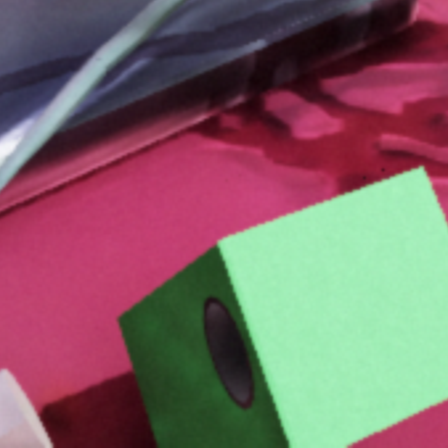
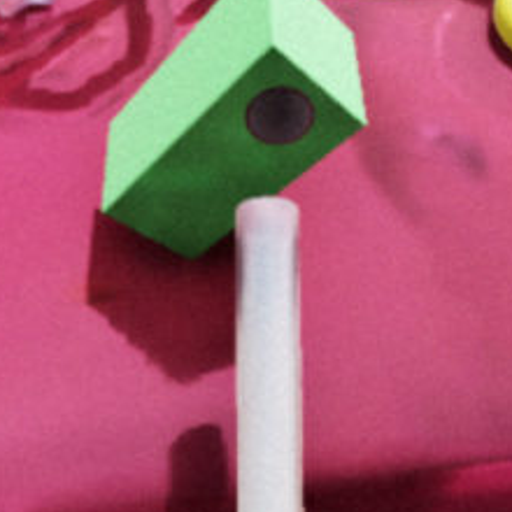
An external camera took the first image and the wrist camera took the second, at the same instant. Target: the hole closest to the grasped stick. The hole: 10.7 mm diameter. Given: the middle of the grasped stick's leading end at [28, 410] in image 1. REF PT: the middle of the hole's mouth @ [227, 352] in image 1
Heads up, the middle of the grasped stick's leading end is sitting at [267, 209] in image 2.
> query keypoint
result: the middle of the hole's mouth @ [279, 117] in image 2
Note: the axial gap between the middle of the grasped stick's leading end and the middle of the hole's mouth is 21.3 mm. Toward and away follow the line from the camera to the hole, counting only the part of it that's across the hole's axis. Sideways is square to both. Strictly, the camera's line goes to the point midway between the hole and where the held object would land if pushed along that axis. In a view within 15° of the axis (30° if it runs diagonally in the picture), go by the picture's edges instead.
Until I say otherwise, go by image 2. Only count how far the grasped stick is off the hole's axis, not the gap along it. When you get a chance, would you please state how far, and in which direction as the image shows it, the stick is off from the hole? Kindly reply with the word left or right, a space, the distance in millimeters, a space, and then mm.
left 3 mm
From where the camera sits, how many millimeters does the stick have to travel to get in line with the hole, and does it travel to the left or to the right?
3 mm, to the right
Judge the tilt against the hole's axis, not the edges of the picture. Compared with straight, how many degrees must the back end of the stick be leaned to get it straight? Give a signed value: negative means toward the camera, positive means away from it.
-21°
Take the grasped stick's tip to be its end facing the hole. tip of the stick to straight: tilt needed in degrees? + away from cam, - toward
+21°
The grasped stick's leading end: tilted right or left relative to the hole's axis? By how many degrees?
right, 3°
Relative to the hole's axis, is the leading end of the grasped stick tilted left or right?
right
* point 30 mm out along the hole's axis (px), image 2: [289, 251]
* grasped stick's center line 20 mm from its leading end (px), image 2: [268, 331]
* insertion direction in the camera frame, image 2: [-0.04, -0.89, 0.46]
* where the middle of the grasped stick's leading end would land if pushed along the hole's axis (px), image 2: [262, 118]
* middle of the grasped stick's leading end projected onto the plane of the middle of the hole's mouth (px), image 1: [215, 335]
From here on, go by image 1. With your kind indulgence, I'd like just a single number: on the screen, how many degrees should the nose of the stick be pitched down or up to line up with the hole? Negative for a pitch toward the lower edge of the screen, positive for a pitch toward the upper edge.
-13°
